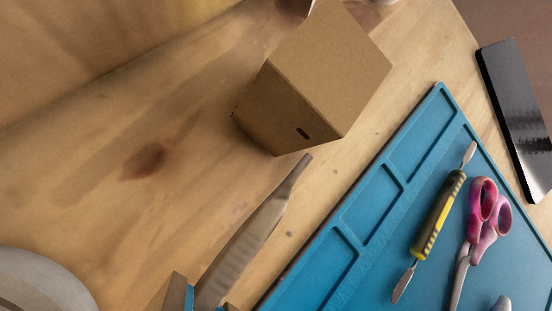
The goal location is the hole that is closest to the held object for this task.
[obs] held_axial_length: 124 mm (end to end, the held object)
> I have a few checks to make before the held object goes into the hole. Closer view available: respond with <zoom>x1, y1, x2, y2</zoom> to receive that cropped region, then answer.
<zoom>250, 110, 380, 240</zoom>
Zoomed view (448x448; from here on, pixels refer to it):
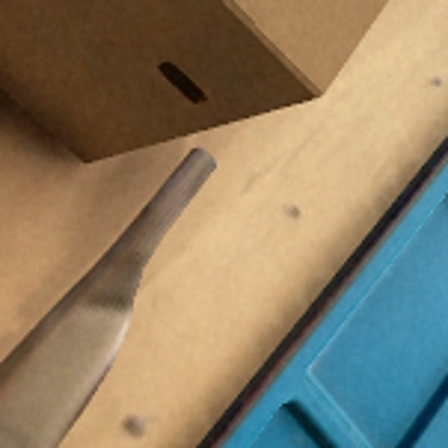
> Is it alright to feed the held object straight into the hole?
No. Swing the held object's back end 7.3 degrees toward the viewer, pivoting on its leading end. Shift the held object 7.1 mm to the left and 3.0 mm toward the viewer. Then push it straight in.
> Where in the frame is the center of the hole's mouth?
(182, 83)
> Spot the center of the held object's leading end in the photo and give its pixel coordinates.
(207, 152)
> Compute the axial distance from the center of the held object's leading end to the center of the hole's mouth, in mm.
3.7 mm
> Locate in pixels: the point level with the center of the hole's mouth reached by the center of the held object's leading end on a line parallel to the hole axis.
(225, 129)
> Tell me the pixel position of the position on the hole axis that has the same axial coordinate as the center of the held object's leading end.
(164, 106)
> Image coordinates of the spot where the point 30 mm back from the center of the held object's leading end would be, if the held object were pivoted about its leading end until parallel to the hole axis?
(49, 369)
